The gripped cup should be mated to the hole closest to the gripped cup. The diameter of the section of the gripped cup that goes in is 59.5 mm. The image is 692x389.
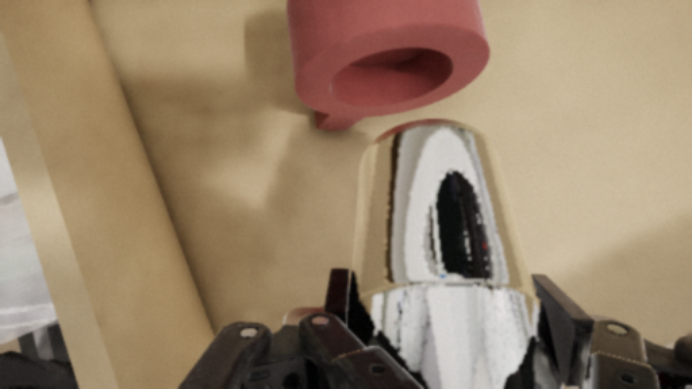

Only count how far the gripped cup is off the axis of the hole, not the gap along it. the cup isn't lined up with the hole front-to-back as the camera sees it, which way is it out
forward, toward the camera

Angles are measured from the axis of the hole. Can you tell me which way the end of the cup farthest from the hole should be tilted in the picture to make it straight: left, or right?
Right

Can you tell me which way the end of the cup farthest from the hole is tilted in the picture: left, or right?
Left

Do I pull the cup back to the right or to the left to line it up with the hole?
left

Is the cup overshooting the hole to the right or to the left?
right

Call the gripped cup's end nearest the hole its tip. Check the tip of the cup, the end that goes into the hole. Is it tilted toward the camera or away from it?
Away from it
